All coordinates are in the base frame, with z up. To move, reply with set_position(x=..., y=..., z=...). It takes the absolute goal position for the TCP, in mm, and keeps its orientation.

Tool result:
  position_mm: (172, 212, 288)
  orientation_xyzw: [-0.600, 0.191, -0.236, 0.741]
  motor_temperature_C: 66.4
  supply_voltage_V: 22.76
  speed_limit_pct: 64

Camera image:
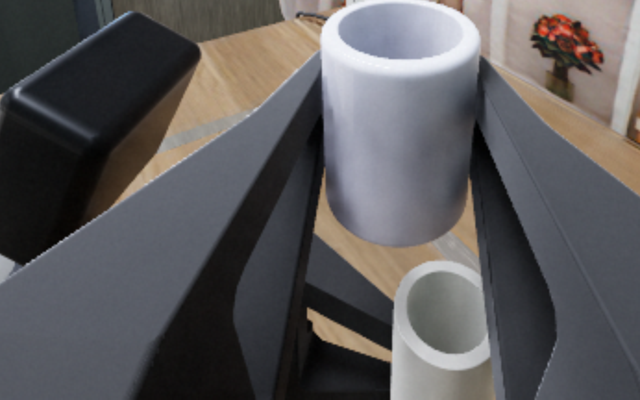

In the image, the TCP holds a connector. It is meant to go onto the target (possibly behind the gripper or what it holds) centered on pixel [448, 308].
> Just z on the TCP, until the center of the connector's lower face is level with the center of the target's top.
set_position(x=172, y=212, z=260)
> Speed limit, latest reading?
64%
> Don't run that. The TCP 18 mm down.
set_position(x=172, y=212, z=270)
